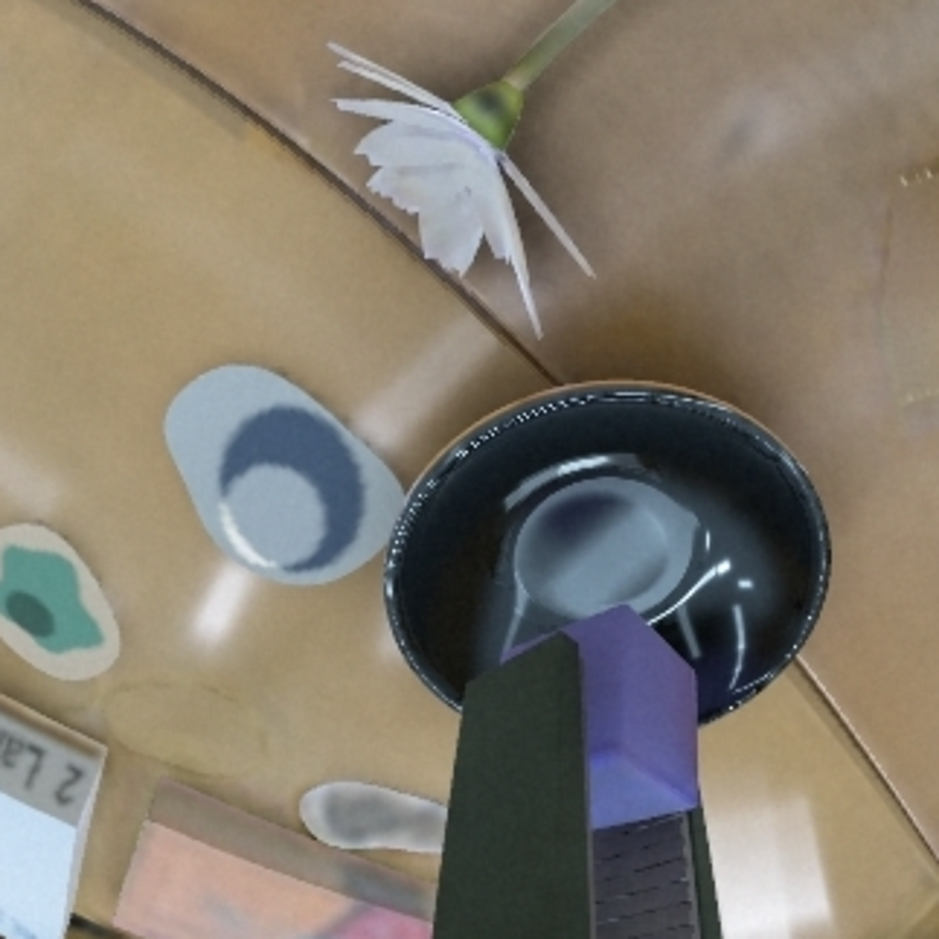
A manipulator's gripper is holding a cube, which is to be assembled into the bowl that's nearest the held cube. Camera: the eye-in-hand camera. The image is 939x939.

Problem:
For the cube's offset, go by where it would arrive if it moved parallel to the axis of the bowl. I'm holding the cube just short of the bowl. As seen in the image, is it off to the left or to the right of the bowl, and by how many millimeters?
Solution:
To the left, 4.4 mm
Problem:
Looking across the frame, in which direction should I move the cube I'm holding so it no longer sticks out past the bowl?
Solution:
To the right.
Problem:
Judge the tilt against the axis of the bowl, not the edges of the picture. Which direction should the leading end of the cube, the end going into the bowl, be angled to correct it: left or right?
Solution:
left
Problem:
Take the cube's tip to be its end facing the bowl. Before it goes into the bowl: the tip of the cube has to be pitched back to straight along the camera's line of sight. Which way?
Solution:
Away from the lens
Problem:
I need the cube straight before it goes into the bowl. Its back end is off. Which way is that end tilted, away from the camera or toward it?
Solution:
Away from the camera.
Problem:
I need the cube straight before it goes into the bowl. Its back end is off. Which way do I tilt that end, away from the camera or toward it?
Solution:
Toward the camera.
